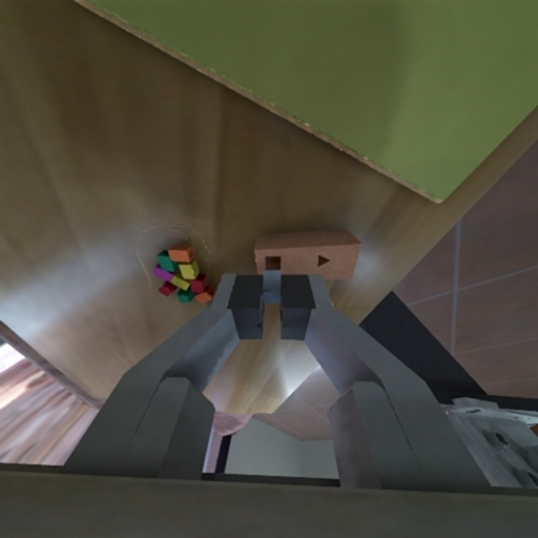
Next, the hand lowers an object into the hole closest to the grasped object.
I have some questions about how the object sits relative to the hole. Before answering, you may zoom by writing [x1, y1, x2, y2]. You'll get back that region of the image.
[220, 230, 330, 340]
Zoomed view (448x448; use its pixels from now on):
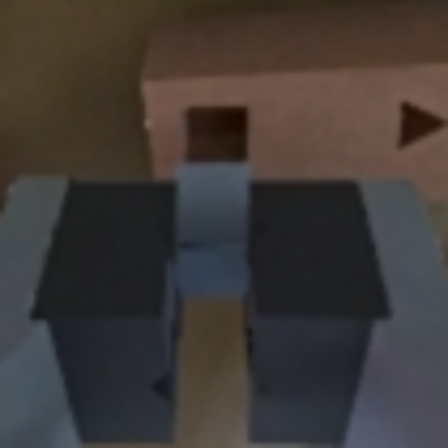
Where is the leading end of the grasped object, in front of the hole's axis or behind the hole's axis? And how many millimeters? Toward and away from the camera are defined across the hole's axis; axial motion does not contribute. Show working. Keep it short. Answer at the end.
Leading end at (213, 190), hole at (214, 135)
Gap along the axis ≈ 14.8 mm
Pushed straight in, it lands at (215, 119)
Its miss has a component of 16.9 px toward the viewer
Scale that way ≈ 6.75 px/mm
Offset = 16.9 / 6.75 = 2.5 mm
Answer: In front, 2.5 mm
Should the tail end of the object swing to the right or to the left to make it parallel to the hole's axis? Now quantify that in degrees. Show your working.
Leading end at (213, 190)
10 mm back along its center line: (212, 262)
If it were straight, that would be at (212, 256)
The difference has a component of 0.2 px to the right
At about 10.73 px/mm, that's 0.2 / 10.73 = 0.0 mm
Its tail end leans asin(0.0 / 10) = 0° that way
Answer: 0°
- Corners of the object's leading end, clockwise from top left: (175, 163), (251, 162), (249, 216), (179, 217)
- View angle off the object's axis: 42°
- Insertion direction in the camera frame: [0.03, -0.57, 0.82]
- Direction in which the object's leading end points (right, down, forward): [0.03, -0.63, 0.77]
